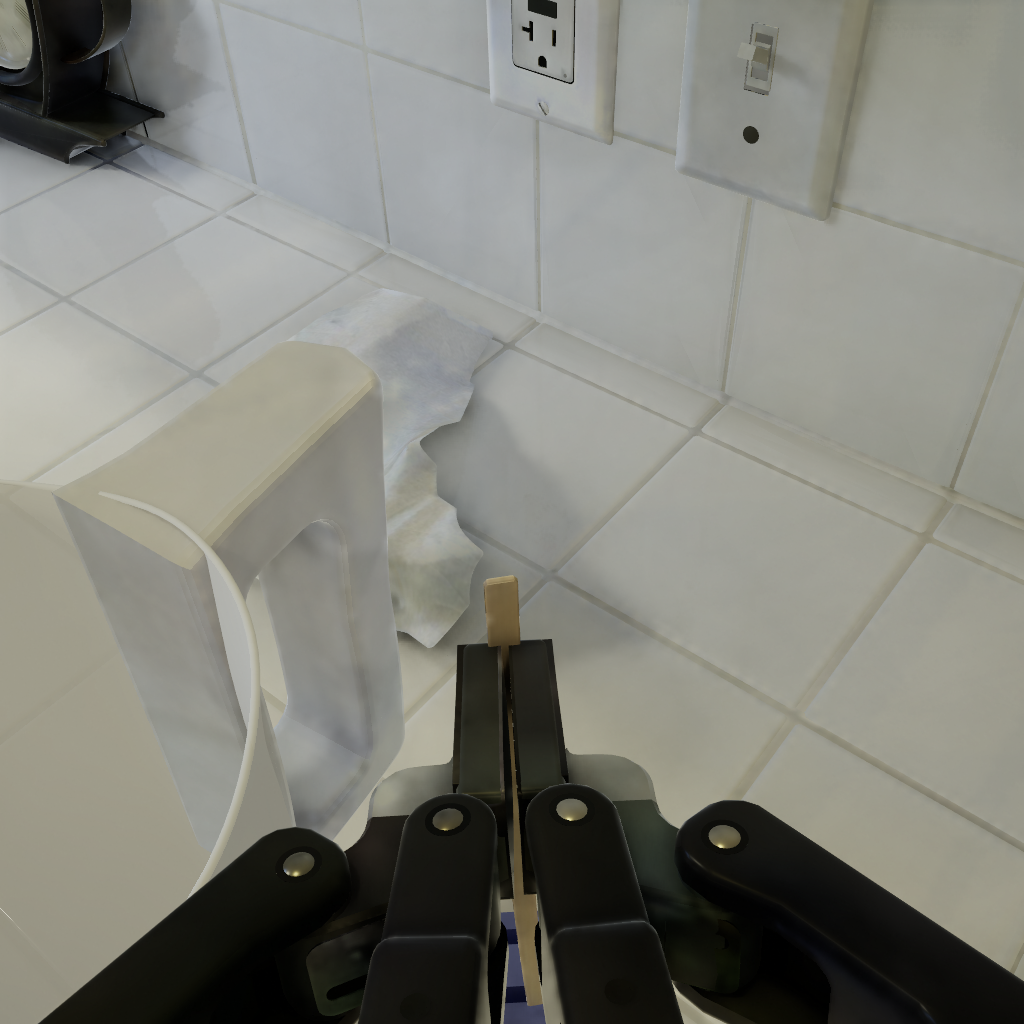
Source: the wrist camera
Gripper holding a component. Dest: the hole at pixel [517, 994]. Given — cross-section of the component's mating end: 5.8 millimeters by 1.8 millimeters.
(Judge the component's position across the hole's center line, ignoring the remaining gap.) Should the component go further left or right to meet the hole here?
left
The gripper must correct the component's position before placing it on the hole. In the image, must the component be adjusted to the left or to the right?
To the left
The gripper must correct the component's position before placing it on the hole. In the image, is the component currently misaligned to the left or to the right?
To the right
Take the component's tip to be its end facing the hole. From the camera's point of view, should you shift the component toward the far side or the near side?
The far side
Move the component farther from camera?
Yes
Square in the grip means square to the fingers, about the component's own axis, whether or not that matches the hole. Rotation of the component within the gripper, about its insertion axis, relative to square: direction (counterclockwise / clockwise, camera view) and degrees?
counterclockwise, 6.3°
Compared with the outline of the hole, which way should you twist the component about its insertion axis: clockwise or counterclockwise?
Twist it clockwise.
